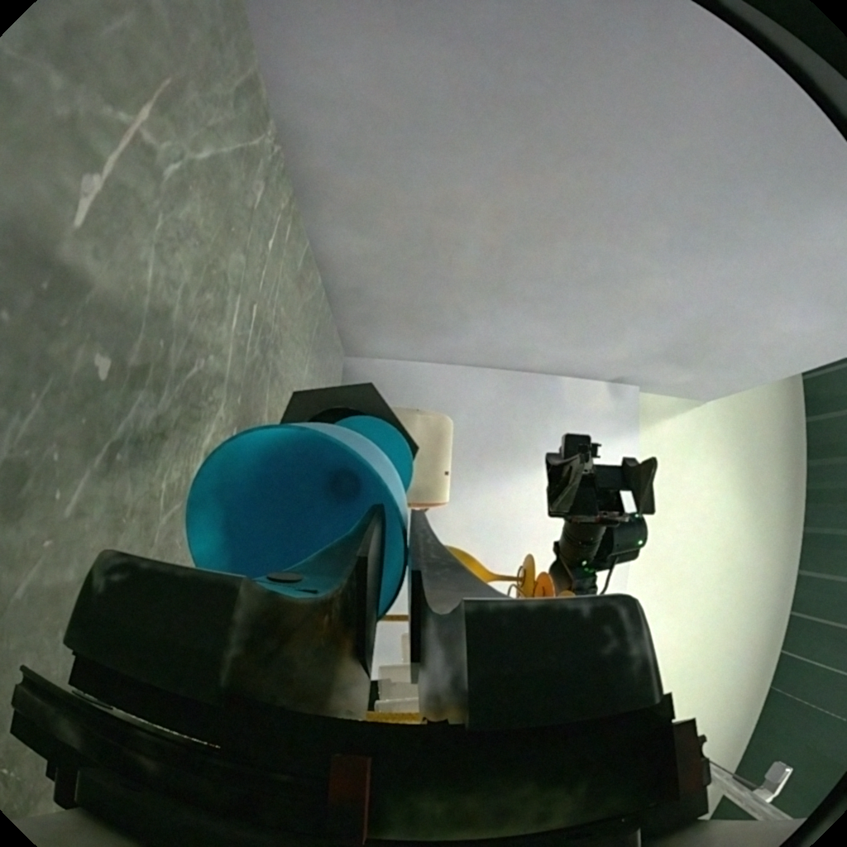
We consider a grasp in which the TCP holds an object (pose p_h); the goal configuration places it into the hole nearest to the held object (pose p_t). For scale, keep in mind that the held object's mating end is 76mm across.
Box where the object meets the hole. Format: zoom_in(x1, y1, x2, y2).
zoom_in(270, 360, 500, 590)
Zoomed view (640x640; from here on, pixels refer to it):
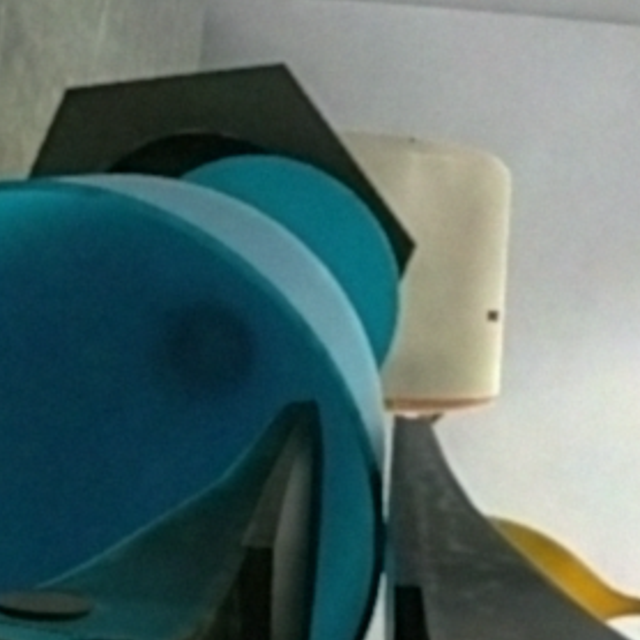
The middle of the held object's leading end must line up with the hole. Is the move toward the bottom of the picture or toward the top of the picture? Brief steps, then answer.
Leading end at [257, 298], hole at [192, 268]
Gap along the axis ≈ 11.3 mm
Pushed straight in, it lands at [261, 295]
Its miss has a component of 26.3 px toward the bottom of the picture
Scale that way ≈ 3.6 px/mm
Offset = 26.3 / 3.6 = 7.3 mm
Answer: Up
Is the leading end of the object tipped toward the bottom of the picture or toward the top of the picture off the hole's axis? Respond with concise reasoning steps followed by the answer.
Leading end at [257, 298]
50 mm back along its center line: [221, 335]
If it were straight, that would be at [239, 314]
The difference has a component of 21.6 px toward the bottom of the picture
At about 4.48 px/mm, that's 21.6 / 4.48 = 4.8 mm
Its tail end leans asin(4.8 / 50) = 6° that way, so its leading end points toward the top of the picture
Answer: Up
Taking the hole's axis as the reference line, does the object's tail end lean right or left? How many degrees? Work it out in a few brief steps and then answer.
Leading end at [257, 298]
50 mm back along its center line: [221, 335]
If it were straight, that would be at [239, 314]
The difference has a component of 18.6 px left
At about 4.46 px/mm, that's 18.6 / 4.46 = 4.2 mm
Its tail end leans asin(4.2 / 50) = 5° that way, so its leading end points right
Answer: Left, 5 degrees
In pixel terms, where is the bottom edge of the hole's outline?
[194, 407]
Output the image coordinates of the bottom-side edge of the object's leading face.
[261, 435]
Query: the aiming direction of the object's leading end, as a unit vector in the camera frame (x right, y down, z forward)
[0.01, -0.06, 1.00]
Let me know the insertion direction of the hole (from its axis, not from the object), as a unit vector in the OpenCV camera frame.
[-0.07, 0.04, 1.00]
